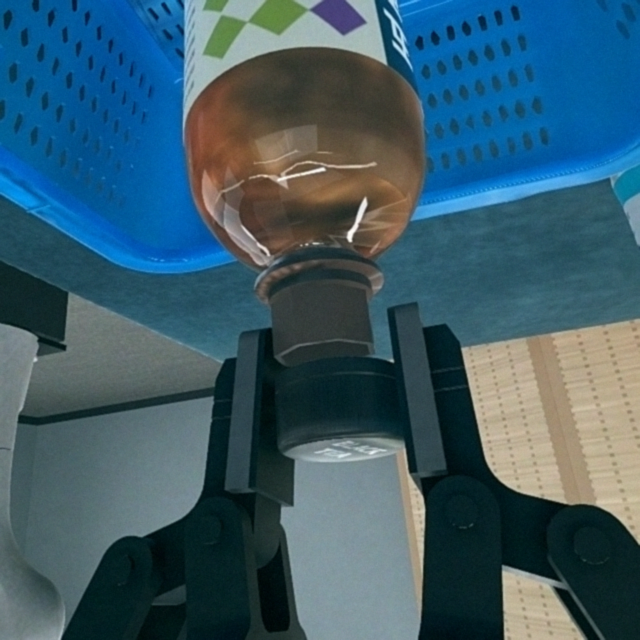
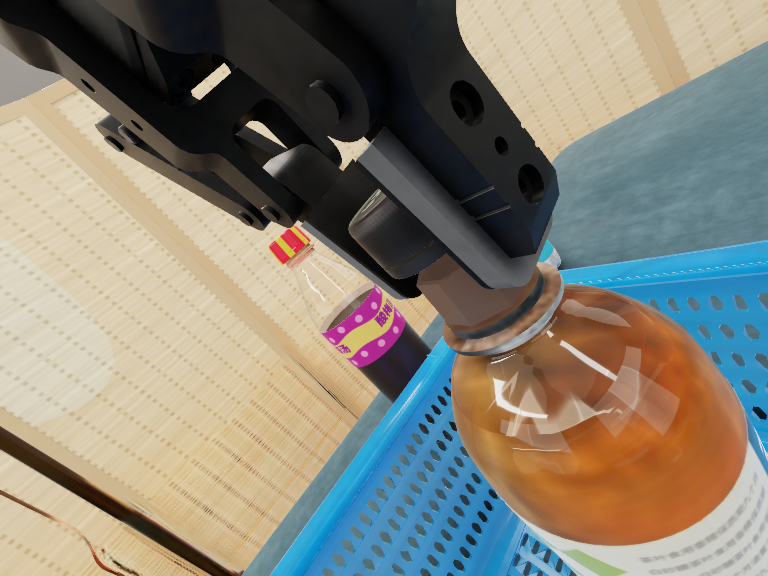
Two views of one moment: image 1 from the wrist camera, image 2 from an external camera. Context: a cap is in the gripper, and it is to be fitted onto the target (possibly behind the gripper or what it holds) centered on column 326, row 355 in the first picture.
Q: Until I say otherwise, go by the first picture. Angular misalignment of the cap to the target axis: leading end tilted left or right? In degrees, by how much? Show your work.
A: Leading end at [339, 379]
10 mm back along its center line: [342, 422]
If it were straight, that would be at [344, 423]
The difference has a component of 1.5 px left
At about 4.45 px/mm, that's 1.5 / 4.45 = 0.3 mm
Its rear end leans asin(0.3 / 10) = 2° that way, so its leading end points right
So: 2° right
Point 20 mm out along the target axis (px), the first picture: [335, 441]
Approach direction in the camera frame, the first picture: [-0.09, -0.94, 0.34]
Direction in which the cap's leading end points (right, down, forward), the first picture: [-0.05, -0.90, 0.44]
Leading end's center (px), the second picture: [436, 233]
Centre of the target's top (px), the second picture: [456, 252]
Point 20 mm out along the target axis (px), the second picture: [404, 184]
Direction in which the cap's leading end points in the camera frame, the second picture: [0.70, 0.65, 0.30]
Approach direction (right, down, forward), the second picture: [0.64, 0.73, 0.25]
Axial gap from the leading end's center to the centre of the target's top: 6.2 mm
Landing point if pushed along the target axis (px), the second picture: [450, 252]
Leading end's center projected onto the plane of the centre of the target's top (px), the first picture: [336, 354]

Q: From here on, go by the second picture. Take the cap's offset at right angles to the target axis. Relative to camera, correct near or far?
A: Near

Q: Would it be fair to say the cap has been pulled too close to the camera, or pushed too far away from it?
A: pushed
